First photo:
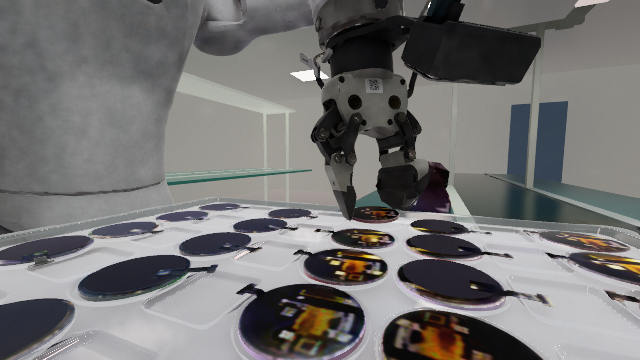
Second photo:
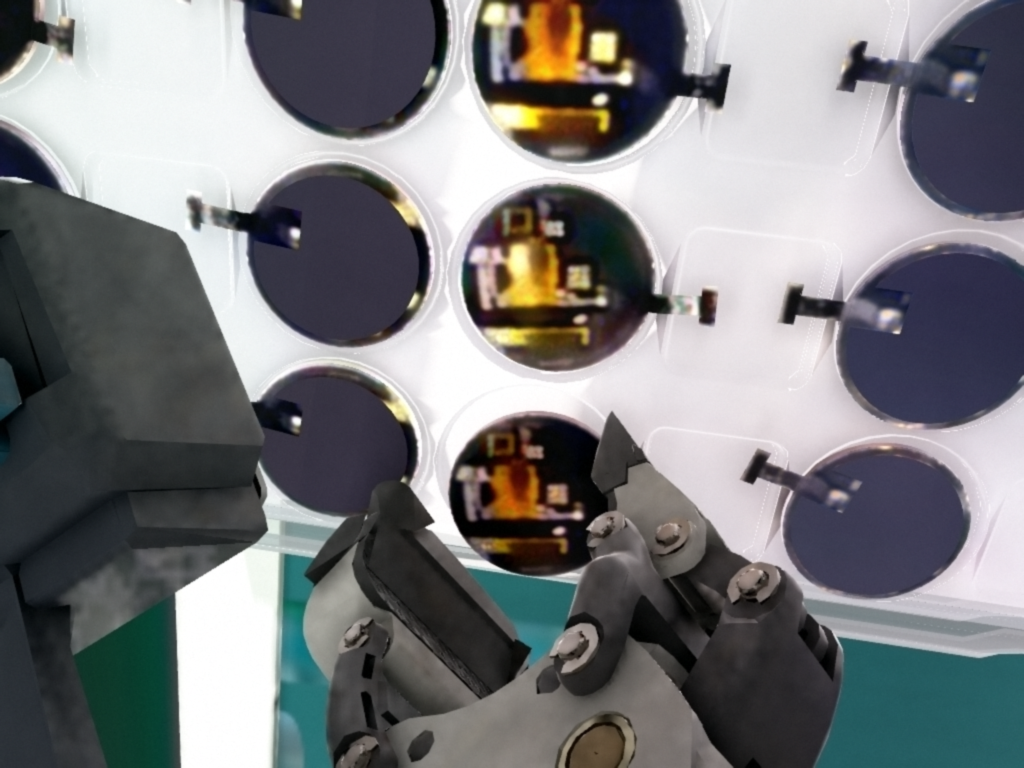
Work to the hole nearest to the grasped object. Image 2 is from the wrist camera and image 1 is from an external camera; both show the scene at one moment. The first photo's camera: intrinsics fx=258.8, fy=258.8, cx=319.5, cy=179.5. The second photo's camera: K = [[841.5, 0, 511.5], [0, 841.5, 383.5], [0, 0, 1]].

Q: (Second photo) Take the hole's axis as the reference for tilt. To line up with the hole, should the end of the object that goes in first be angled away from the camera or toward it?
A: toward
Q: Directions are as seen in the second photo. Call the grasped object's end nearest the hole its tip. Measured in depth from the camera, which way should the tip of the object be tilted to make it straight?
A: Toward the camera
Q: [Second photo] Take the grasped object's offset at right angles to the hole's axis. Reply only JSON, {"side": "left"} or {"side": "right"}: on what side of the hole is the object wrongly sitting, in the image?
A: {"side": "right"}
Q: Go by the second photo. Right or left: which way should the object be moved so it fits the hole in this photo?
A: left
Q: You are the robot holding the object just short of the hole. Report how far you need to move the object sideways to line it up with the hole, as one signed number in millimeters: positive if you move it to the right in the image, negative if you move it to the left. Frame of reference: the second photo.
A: -2.7 mm
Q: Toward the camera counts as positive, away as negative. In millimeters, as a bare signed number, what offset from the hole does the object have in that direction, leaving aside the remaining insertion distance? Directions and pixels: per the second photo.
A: -3.3
